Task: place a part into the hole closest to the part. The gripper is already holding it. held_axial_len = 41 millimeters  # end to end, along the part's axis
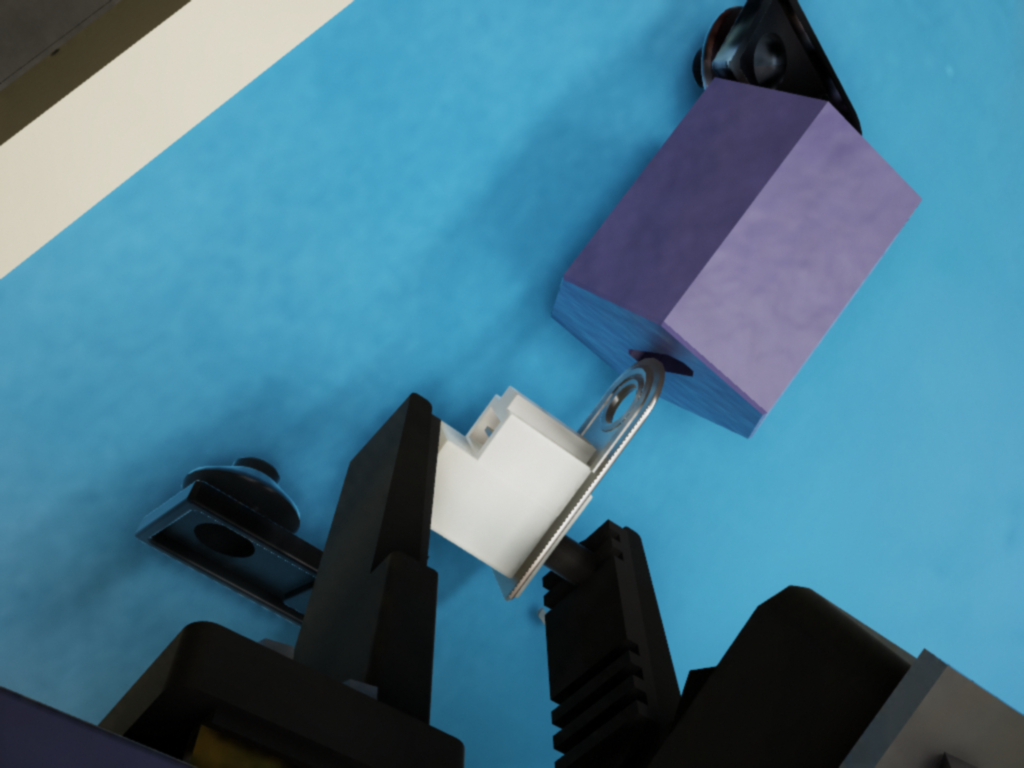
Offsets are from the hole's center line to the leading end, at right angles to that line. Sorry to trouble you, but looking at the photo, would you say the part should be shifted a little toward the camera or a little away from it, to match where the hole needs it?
away

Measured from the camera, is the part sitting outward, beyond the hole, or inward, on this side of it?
Inward

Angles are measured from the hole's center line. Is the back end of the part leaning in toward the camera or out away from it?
away

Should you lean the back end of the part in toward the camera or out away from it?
toward
